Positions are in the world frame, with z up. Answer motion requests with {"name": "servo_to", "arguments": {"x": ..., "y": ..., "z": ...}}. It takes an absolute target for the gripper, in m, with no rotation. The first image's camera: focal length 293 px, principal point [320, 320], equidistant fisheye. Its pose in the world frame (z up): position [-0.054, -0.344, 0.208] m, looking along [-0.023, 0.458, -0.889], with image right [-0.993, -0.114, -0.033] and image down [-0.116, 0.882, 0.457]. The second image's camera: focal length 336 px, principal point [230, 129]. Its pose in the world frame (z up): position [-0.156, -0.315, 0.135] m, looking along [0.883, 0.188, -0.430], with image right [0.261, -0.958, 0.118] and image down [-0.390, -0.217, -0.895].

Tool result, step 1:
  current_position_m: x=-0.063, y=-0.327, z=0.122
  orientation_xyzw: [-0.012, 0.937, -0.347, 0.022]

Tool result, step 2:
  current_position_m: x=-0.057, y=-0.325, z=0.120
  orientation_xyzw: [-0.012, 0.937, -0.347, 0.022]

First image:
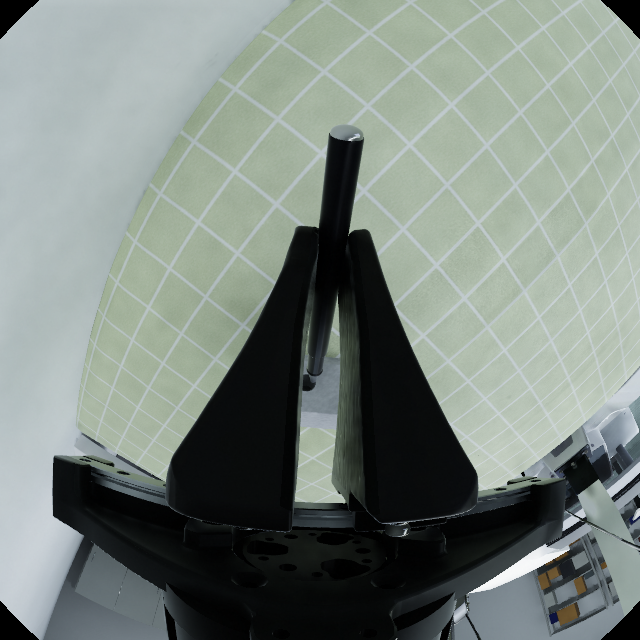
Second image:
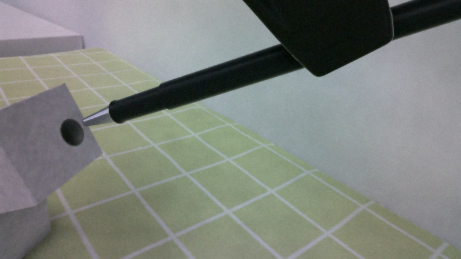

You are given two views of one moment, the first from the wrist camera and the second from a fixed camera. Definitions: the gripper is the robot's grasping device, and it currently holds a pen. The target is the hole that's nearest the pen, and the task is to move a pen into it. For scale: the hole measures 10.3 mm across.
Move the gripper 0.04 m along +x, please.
{"name": "servo_to", "arguments": {"x": -0.017, "y": -0.325, "z": 0.120}}
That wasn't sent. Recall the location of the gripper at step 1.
x=-0.063, y=-0.327, z=0.122
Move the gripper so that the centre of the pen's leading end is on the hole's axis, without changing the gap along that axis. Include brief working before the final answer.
Now at x=-0.057, y=-0.325, z=0.120
Move by x=0.004, y=-0.001, z=-0.002
x: -0.057 + 0.004 = -0.053
y: -0.325 - 0.001 = -0.326
z: 0.120 - 0.002 = 0.118
=> {"name": "servo_to", "arguments": {"x": -0.053, "y": -0.326, "z": 0.118}}
